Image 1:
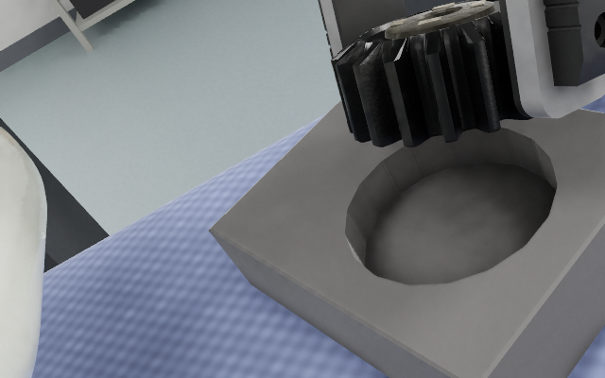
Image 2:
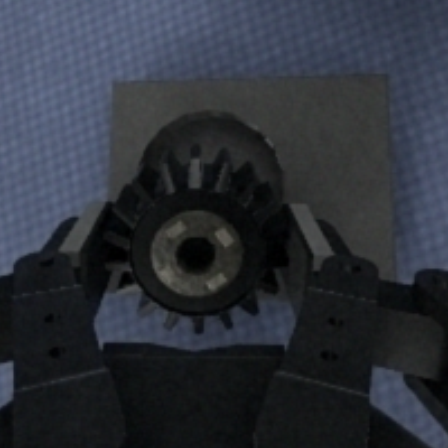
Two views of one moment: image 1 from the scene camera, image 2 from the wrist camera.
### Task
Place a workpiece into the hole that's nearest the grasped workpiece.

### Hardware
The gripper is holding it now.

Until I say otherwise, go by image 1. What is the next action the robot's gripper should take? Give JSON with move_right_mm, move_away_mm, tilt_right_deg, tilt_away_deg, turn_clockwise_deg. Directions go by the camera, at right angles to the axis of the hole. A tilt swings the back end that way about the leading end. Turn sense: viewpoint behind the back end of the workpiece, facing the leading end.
{"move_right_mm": -11.0, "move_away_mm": -8.4, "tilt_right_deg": -9, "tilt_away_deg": -20, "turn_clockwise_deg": 0}
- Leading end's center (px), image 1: [457, 108]
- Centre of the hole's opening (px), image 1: [444, 198]
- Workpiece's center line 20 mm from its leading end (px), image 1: [439, 25]
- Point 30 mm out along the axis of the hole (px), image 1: [403, 106]
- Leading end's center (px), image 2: [197, 224]
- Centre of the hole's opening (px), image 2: [207, 183]
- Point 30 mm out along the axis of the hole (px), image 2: [191, 177]
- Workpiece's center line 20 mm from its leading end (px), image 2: [196, 251]
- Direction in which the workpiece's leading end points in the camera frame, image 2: [0.00, -0.19, 0.98]
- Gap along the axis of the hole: 18 mm
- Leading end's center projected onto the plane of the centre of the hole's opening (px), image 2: [206, 223]
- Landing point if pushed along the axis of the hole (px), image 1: [477, 161]
